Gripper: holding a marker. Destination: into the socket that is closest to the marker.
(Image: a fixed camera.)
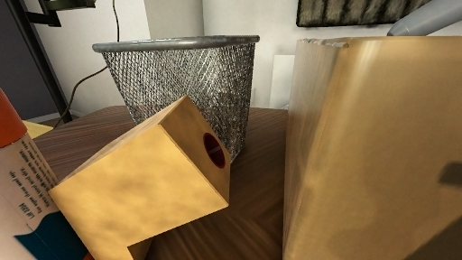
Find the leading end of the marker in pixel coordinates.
x=390, y=38
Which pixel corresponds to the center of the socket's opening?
x=214, y=150
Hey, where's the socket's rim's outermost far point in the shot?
x=219, y=146
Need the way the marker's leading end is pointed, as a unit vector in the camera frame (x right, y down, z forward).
[-0.82, 0.40, 0.41]
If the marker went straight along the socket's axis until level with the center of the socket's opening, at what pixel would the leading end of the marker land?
x=208, y=136
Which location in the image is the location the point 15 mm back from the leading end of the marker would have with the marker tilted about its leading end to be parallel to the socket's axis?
x=438, y=13
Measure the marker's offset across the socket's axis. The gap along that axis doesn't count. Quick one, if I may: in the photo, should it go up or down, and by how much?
Down, 7 mm
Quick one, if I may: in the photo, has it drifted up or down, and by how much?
Up, 7 mm
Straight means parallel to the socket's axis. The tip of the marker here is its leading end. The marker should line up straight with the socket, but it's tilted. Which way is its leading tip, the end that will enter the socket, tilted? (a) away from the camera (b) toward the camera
a
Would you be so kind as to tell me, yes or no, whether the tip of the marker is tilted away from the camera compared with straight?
Yes
